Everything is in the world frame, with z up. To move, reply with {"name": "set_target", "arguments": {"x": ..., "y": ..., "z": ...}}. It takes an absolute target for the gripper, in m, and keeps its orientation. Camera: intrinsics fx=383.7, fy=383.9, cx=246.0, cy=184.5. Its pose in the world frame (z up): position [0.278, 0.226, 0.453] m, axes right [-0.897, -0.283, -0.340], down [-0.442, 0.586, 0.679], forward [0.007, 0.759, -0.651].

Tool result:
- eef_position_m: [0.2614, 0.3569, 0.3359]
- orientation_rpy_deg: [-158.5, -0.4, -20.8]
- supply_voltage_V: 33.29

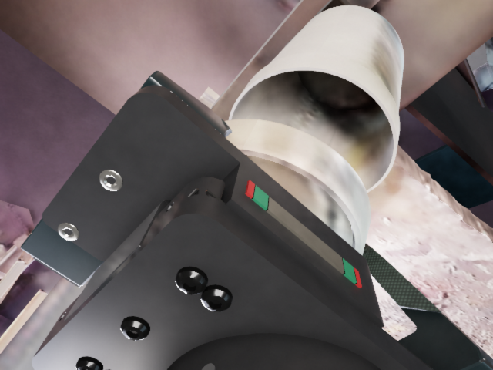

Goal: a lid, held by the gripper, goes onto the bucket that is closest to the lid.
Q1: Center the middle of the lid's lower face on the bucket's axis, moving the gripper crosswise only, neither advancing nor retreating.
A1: {"name": "set_target", "arguments": {"x": 0.2537, "y": 0.3490, "z": 0.3359}}
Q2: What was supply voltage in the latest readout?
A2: 33.29 V
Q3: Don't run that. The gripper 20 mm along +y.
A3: {"name": "set_target", "arguments": {"x": 0.2614, "y": 0.3769, "z": 0.3359}}
